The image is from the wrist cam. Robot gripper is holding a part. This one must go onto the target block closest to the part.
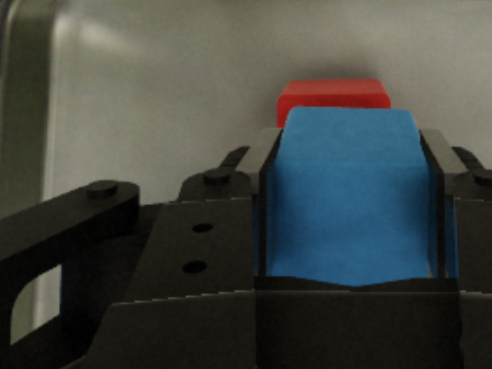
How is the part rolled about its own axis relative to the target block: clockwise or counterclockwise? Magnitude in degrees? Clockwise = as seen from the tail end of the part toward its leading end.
2° clockwise
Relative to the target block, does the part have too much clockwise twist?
Yes.
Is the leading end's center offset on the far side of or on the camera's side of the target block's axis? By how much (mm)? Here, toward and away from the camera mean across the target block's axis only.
1.6 mm to the camera's side
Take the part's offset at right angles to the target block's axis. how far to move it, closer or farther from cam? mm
farther, 1.6 mm
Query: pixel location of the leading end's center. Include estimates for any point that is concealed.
(349, 170)
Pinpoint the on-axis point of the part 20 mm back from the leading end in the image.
(349, 211)
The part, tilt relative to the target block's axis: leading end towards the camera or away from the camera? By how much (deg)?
10° towards
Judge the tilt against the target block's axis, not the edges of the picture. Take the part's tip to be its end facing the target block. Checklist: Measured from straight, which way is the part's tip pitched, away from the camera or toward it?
The tip is pitched 10° toward the camera.
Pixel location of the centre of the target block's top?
(334, 161)
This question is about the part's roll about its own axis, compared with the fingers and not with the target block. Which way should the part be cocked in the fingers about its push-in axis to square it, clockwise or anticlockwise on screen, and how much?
anticlockwise, 2°
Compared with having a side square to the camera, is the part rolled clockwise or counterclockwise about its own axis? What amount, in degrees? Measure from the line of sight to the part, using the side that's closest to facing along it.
2° clockwise
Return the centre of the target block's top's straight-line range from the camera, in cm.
16.5 cm
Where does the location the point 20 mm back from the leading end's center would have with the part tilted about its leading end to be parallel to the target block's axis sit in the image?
(350, 197)
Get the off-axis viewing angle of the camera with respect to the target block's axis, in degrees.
17
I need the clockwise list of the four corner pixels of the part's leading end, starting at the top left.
(290, 104), (412, 107), (406, 234), (288, 231)
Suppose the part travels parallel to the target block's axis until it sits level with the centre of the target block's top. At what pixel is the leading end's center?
(348, 155)
